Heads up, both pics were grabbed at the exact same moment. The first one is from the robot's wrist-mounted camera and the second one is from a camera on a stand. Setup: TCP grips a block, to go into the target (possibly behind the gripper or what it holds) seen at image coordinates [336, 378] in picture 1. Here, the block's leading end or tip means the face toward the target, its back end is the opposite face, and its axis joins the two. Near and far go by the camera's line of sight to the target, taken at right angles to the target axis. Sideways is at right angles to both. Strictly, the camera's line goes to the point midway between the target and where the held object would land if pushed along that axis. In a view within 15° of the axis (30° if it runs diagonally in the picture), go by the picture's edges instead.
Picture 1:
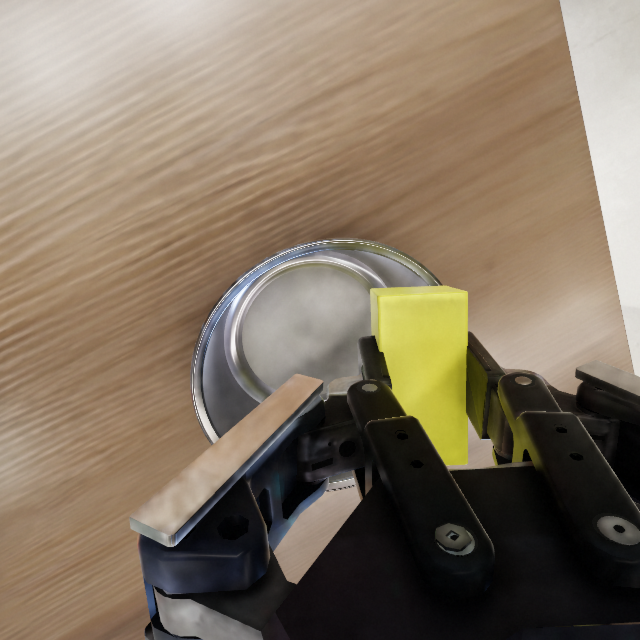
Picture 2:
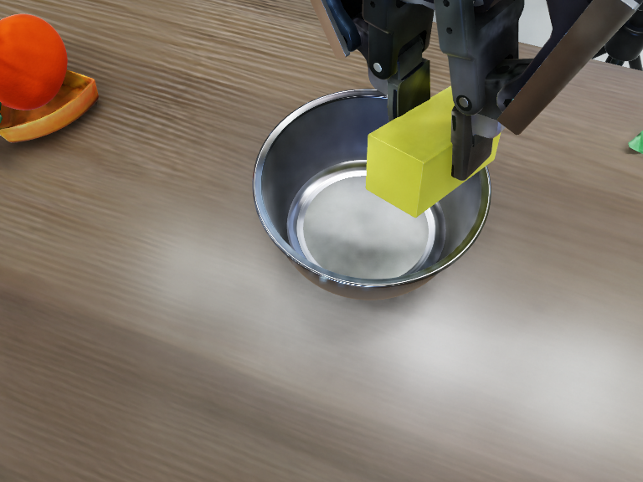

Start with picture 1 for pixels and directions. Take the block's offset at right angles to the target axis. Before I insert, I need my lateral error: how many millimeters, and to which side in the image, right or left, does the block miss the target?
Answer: 28 mm, right

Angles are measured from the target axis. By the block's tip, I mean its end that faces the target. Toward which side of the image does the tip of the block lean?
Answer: Right

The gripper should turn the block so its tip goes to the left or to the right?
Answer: So the tip goes to the left.

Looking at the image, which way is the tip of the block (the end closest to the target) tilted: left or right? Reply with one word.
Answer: right

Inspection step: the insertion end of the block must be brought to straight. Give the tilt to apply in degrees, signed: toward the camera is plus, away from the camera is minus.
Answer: 17.0°

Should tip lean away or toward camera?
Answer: toward

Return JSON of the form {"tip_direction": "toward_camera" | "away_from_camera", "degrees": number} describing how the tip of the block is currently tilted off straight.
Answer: {"tip_direction": "away_from_camera", "degrees": 17.0}
